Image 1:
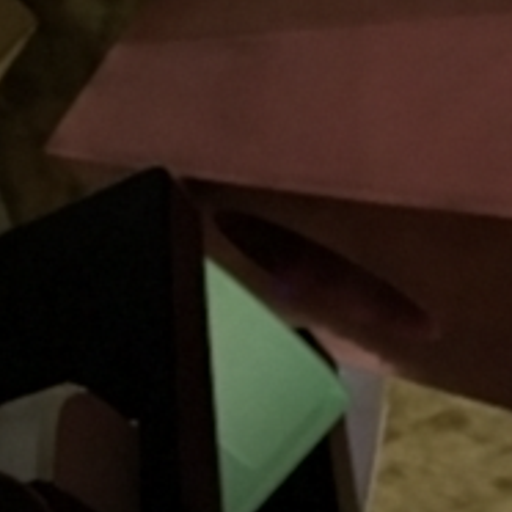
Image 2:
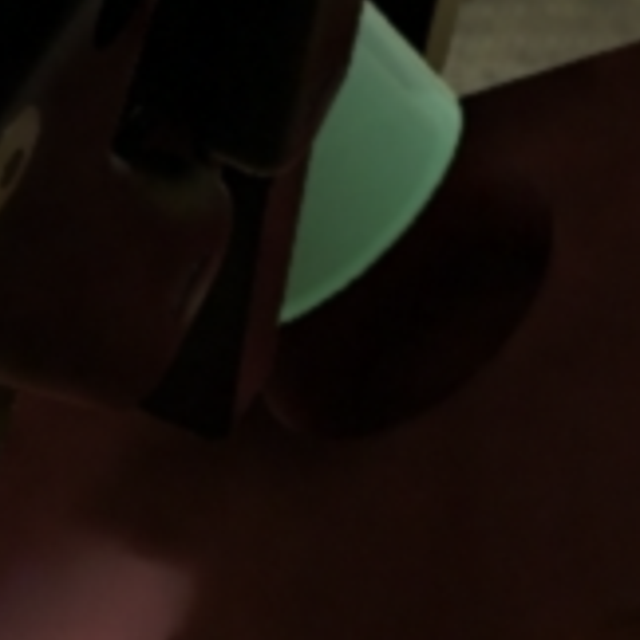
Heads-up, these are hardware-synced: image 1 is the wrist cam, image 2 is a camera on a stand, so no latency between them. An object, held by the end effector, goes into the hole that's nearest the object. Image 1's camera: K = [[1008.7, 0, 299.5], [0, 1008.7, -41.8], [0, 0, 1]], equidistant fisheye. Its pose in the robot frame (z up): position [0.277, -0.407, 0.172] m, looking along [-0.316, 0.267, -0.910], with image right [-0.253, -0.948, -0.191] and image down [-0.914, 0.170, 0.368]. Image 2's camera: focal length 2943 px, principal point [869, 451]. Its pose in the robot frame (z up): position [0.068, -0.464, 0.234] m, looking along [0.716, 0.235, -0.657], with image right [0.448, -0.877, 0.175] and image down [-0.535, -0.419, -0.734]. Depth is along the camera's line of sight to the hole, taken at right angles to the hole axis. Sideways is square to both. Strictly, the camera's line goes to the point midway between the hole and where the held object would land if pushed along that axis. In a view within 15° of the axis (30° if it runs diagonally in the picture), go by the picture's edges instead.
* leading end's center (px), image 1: [262, 320]
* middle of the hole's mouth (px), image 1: [324, 279]
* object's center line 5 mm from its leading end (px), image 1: [228, 356]
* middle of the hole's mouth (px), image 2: [402, 291]
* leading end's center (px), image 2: [336, 210]
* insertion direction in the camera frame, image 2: [0.46, 0.54, 0.70]
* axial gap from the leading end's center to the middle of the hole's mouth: 7.0 mm
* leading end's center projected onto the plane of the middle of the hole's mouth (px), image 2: [391, 266]
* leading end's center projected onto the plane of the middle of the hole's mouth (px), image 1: [295, 262]
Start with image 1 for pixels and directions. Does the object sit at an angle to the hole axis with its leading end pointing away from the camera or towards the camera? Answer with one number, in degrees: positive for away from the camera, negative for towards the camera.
-1.6
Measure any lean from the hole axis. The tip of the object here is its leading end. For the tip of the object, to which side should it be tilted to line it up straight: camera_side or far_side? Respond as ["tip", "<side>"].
["tip", "far_side"]
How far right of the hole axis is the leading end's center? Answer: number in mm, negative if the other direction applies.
-3.3
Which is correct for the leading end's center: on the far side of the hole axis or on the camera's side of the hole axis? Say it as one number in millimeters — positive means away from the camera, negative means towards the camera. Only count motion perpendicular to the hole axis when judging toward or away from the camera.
-0.3
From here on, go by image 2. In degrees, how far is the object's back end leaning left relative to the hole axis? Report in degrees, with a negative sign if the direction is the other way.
+0.2
